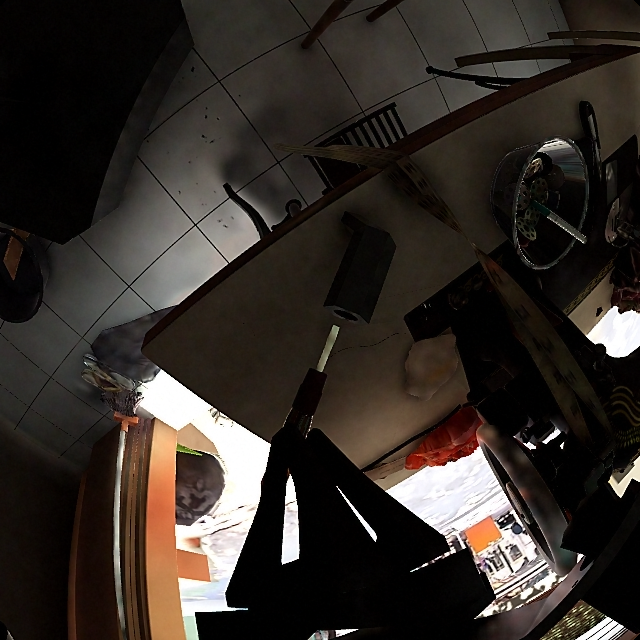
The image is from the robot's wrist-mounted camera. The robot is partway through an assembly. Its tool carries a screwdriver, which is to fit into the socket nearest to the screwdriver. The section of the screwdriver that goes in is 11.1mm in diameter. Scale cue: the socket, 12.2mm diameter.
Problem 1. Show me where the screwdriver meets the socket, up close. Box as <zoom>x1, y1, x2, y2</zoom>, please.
<zoom>270, 290, 410, 430</zoom>
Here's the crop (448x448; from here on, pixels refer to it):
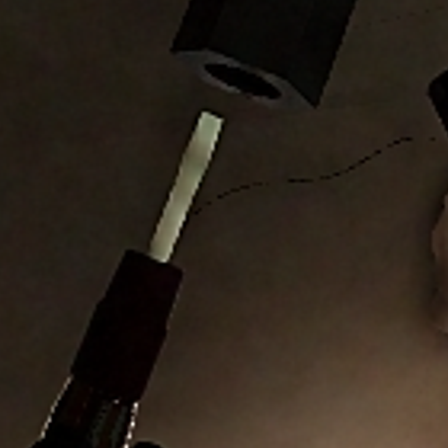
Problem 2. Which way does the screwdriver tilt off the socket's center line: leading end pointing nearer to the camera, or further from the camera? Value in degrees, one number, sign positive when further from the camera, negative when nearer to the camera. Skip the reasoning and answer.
-4
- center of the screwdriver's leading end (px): [213, 115]
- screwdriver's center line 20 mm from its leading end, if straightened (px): [161, 245]
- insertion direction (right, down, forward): [0.37, -0.91, 0.19]
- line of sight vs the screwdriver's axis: 83 degrees
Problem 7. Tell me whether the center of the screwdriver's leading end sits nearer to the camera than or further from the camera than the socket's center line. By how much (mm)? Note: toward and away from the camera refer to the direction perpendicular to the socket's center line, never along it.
1.8 mm nearer
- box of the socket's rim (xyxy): [203, 62, 281, 98]
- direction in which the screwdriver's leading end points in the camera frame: [0.37, -0.92, 0.12]
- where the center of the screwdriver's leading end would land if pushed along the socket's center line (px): [230, 72]
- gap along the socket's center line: 6.8 mm
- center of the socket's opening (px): [242, 80]
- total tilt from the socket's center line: 4 degrees
